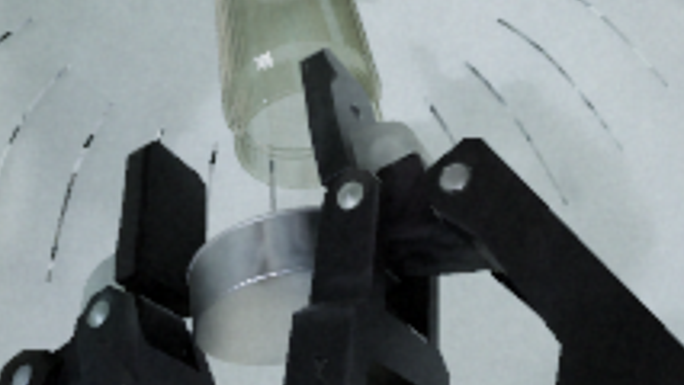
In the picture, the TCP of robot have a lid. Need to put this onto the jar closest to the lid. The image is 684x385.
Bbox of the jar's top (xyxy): [234, 86, 385, 190]

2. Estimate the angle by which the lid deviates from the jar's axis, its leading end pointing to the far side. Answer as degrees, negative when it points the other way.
-4.1

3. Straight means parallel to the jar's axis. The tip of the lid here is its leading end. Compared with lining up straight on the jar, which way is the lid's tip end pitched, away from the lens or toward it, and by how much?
Toward the lens, 4.1°
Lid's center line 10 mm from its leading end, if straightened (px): (298, 304)

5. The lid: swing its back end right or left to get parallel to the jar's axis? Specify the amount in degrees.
0.8° left
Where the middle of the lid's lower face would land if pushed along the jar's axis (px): (276, 147)
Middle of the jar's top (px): (311, 141)
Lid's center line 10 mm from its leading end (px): (299, 305)
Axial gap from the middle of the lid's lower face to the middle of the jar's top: 33.9 mm
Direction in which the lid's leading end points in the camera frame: [-0.20, -0.72, 0.66]

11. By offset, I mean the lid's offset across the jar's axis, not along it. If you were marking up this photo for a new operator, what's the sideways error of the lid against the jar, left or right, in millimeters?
Left, 9.0 mm

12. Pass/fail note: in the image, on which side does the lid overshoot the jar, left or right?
Left
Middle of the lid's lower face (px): (292, 262)
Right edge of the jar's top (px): (386, 128)
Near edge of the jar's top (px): (303, 86)
